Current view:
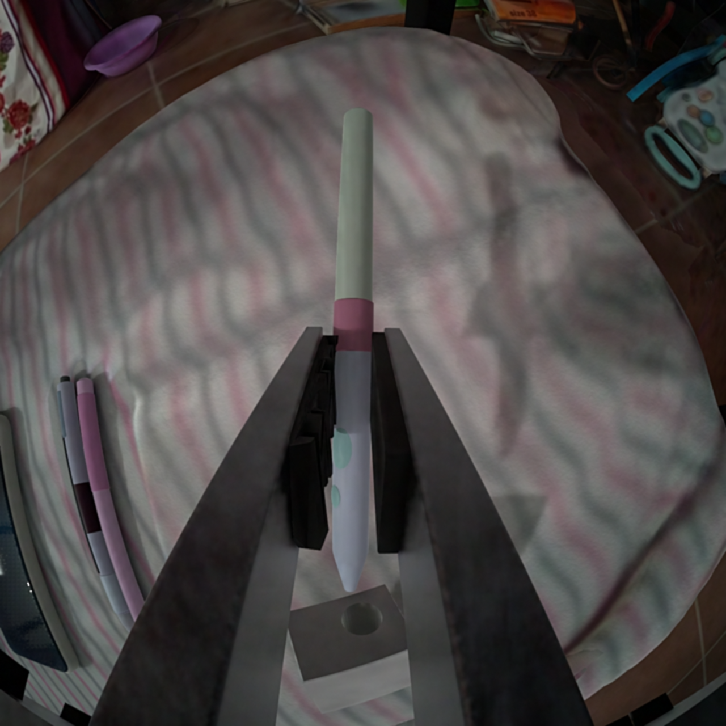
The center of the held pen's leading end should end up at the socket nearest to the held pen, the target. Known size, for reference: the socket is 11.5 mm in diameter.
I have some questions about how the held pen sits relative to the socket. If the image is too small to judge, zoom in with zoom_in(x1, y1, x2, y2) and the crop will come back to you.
zoom_in(280, 520, 450, 690)
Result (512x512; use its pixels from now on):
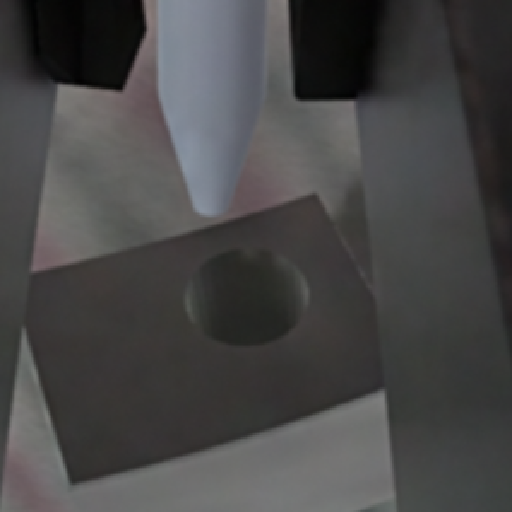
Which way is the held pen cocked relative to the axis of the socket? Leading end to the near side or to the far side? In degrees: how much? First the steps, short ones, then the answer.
Leading end at [211, 207]
10 mm back along its center line: [212, 113]
If it were straight, that would be at [201, 141]
The difference has a component of 32.4 px to the far side
At about 8.95 px/mm, that's 32.4 / 8.95 = 3.6 mm
Its rear end leans asin(3.6 / 10) = 21° that way, so its leading end points to the near side
So: Near side, 21°
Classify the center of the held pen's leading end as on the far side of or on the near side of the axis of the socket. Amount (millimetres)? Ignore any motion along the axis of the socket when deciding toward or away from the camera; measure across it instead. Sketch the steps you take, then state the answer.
Leading end at [211, 207], socket at [246, 296]
Gap along the axis ≈ 13.2 mm
Pushed straight in, it lands at [222, 278]
Its miss has a component of 20.2 px to the far side
Scale that way ≈ 8.39 px/mm
Offset = 20.2 / 8.39 = 2.4 mm
So: Far side, 2.4 mm
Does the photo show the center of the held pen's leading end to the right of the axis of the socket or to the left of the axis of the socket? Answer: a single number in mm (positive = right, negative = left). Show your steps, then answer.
Leading end at [211, 207], socket at [246, 296]
Gap along the axis ≈ 13.2 mm
Pushed straight in, it lands at [222, 278]
Its miss has a component of 21.3 px left
Scale that way ≈ 10.55 px/mm
Offset = 21.3 / 10.55 = 2.0 mm
So: -2.0
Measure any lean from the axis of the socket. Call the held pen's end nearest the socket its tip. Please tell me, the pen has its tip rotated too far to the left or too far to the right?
Too far to the left.
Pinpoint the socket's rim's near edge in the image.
[254, 346]
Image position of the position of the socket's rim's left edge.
[185, 303]
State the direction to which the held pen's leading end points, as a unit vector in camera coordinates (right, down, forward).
[-0.02, 1.00, -0.04]
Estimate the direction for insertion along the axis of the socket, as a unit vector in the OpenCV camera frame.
[0.06, 0.94, 0.34]
